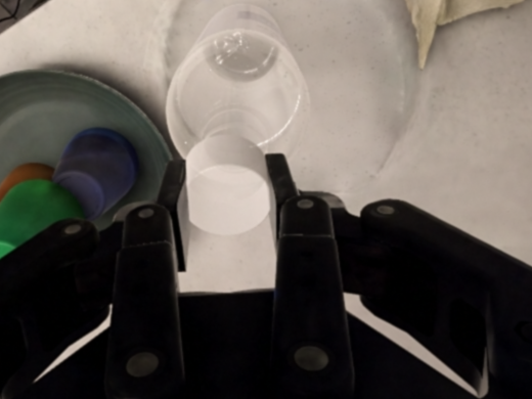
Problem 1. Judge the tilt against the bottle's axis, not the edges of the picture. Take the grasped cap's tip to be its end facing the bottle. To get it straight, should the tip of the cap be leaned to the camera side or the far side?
Lean it 12° to the far side.

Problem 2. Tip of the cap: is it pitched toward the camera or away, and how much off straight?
Toward, 12°

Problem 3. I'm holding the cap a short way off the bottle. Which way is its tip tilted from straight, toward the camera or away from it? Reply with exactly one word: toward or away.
toward

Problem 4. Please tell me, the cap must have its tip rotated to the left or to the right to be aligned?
To the right.

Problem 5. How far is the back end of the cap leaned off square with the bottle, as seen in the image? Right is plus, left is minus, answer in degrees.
5°

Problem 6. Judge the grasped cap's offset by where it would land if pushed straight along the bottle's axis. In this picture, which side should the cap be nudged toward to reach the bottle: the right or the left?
It should be nudged toward the right.

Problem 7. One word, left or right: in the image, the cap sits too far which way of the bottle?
left

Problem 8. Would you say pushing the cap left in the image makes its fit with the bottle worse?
Yes
